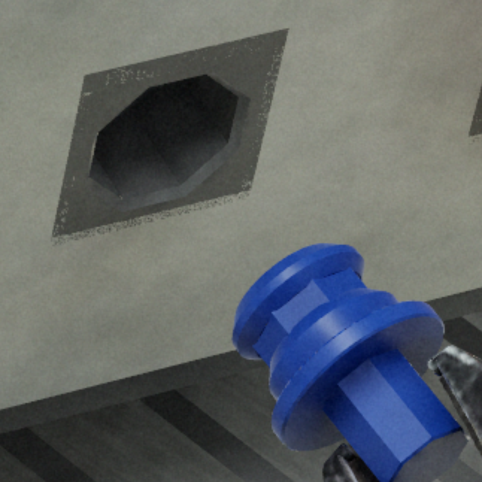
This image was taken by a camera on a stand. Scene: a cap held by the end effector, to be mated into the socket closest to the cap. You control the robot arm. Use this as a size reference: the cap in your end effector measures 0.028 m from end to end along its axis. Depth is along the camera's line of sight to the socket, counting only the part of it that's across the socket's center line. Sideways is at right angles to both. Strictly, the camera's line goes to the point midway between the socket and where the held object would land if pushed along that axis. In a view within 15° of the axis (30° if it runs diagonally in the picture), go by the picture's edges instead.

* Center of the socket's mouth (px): (167, 140)
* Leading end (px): (285, 286)
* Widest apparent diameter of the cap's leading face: 148 px
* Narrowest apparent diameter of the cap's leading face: 56 px
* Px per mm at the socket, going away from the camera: 5.0
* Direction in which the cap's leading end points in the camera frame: [-0.57, -0.72, 0.39]
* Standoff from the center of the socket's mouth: 28.9 mm
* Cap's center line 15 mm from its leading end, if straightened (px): (345, 377)
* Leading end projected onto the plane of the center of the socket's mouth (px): (175, 118)
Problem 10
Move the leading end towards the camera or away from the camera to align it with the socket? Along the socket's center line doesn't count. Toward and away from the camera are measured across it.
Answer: Away
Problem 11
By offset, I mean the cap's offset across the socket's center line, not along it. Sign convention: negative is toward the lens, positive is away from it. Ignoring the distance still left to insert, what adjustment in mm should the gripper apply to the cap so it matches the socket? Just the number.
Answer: 2.8
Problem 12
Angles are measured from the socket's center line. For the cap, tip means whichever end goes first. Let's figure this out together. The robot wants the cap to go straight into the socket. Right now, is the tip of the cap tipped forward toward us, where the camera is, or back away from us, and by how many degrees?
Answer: Forward toward us, 12 degrees.
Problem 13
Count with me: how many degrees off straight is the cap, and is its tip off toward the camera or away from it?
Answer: 12 degrees, toward the camera.
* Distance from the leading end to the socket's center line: 3.6 mm
